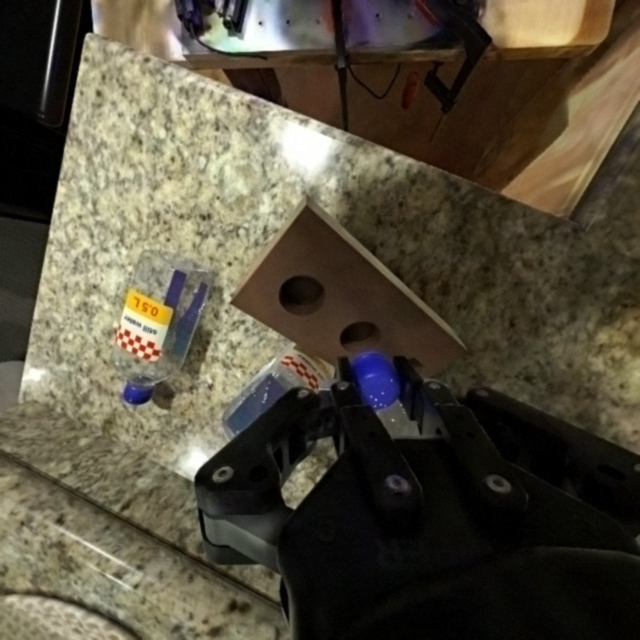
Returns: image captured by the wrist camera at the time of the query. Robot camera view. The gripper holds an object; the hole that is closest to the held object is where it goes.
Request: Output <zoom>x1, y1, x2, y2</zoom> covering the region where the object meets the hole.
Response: <zoom>290, 280, 430, 420</zoom>
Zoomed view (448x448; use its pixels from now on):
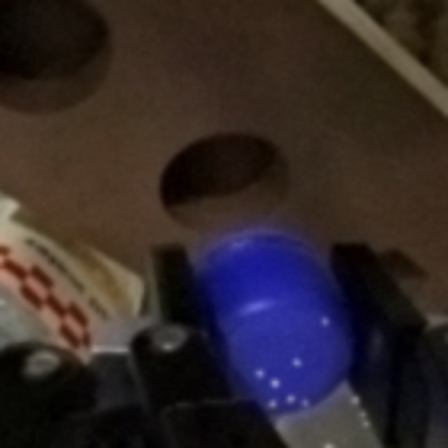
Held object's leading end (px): (254, 284)
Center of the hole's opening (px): (225, 185)
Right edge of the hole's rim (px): (290, 169)
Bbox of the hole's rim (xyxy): [159, 132, 290, 234]
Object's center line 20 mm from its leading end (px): (273, 354)
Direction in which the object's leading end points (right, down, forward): [0.00, -0.46, 0.89]
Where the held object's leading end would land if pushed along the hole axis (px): (223, 167)
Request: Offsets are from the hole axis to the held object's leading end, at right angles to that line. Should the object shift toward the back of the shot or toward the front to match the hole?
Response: Toward the back
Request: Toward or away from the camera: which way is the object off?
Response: Toward the camera
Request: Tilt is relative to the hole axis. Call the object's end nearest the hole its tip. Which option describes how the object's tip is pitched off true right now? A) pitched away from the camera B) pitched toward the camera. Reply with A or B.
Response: A
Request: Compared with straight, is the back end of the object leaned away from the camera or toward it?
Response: Toward the camera
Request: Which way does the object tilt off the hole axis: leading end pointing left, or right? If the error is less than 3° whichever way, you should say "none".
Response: none
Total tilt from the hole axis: 8.2°
